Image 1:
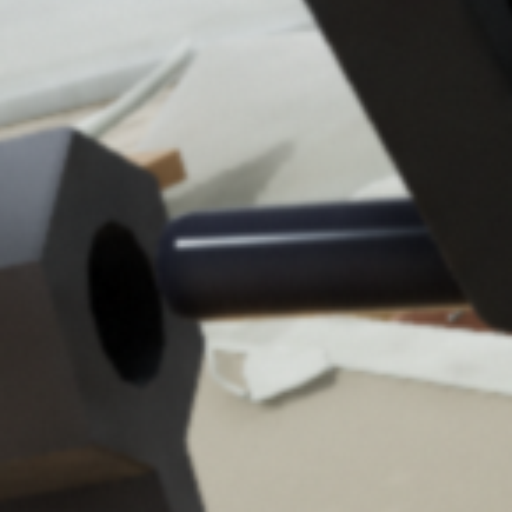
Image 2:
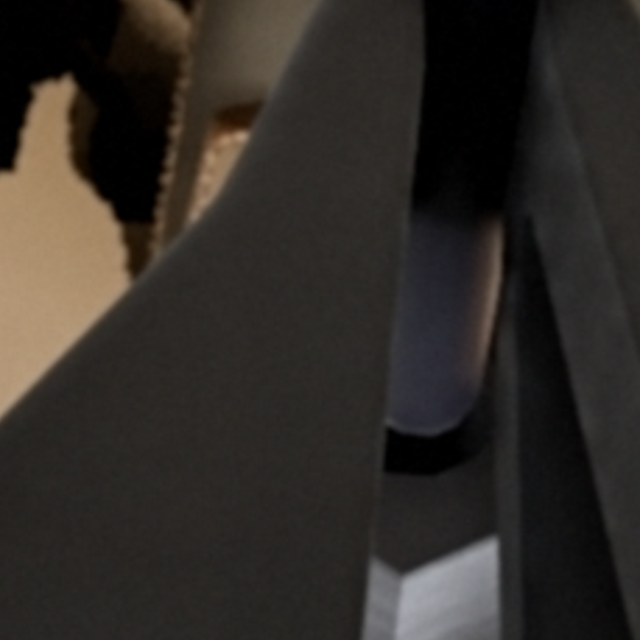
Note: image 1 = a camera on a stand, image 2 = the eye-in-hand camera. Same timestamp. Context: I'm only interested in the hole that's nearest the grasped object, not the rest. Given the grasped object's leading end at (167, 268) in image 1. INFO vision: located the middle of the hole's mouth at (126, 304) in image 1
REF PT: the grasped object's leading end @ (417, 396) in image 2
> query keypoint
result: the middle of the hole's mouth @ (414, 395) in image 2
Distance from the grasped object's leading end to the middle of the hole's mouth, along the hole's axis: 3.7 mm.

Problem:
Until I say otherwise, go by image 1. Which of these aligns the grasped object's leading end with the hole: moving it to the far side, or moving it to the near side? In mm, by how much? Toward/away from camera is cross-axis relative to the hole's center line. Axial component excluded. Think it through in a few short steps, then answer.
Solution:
Image 1: leading end at (167, 268), hole at (126, 304)
Image 2: leading end at (417, 396), hole at (414, 395)
Let g be the gap along the axis, d the offset away from image 1's camera, and s the offset downward in image 1
s ≈ -1.8 mm
In image 1 it looks 3.1 mm out along the axis: 0.91 g + 0.41 d = 3.1
In image 2 it looks 0.2 mm across the axis (right is positive): -0.99 d + 0.14 s = 0.2
Solving: g = 3.6 mm, d = -0.5 mm
Final answer: far side, 0.5 mm
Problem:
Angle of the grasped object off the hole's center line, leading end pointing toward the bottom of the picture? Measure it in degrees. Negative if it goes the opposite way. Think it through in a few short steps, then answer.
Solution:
Leading end at (167, 268)
10 mm back along its center line: (308, 260)
If it were straight, that would be at (305, 239)
The difference has a component of 21.3 px toward the bottom of the picture
At about 15.36 px/mm, that's 21.3 / 15.36 = 1.4 mm
Its tail end leans asin(1.4 / 10) = 8° that way, so its leading end points toward the top of the picture
Final answer: -8
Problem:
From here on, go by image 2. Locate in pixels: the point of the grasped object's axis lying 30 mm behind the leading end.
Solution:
(463, 78)
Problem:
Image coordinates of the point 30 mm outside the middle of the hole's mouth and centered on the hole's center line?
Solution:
(446, 147)
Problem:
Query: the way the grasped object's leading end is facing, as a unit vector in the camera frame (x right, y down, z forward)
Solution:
[-0.05, 0.60, 0.80]
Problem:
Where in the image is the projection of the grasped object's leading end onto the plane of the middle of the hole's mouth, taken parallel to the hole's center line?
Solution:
(414, 421)
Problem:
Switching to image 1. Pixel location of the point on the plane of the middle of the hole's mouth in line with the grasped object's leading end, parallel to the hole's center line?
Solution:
(118, 278)
